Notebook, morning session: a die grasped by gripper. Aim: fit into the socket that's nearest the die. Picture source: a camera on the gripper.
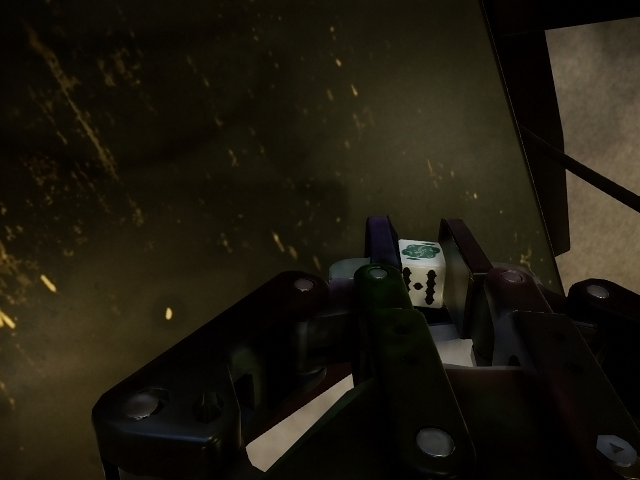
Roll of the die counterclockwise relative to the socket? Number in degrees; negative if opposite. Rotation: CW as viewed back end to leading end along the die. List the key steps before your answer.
Across its leading end, its midline runs from [393, 291] to [442, 296]
Matched to the socket, that would run from [394, 297] to [440, 290]
So it's rolled about 26° clockwise
Answer: -26
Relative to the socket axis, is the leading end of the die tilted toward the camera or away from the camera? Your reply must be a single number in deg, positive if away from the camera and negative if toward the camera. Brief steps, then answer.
Leading end at [417, 294]
10 mm back along its center line: [420, 267]
If it were straight, that would be at [419, 265]
The difference has a component of 1.9 px toward the camera
At about 1.04 px/mm, that's 1.9 / 1.04 = 1.8 mm
Its back end leans asin(1.8 / 10) = 10° that way, so its leading end points away from the camera
Answer: 10
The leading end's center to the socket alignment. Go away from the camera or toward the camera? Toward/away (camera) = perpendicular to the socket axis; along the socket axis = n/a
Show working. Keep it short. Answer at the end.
Leading end at [417, 294], socket at [416, 312]
Gap along the axis ≈ 4.6 mm
Pushed straight in, it lands at [416, 306]
Its miss has a component of 5.7 px away from the camera
Scale that way ≈ 1.26 px/mm
Offset = 5.7 / 1.26 = 4.5 mm
Answer: toward
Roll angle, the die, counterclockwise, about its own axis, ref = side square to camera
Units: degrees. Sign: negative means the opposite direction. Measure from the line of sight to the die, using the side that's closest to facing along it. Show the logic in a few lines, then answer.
Across its leading end, its midline runs from [393, 291] to [442, 296]
Square to the camera, that would run from [393, 291] to [442, 296]
So it's rolled about 0°
Answer: 0
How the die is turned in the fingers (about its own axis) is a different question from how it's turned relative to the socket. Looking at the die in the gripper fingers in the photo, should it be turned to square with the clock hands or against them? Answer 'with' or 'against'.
against
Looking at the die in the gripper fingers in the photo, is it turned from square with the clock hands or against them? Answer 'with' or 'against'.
with
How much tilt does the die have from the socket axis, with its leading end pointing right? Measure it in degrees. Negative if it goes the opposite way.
-1
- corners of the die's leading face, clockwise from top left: [395, 278], [442, 283], [442, 310], [391, 304]
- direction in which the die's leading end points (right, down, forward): [0.01, 0.89, 0.46]
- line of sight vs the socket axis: 66 deg
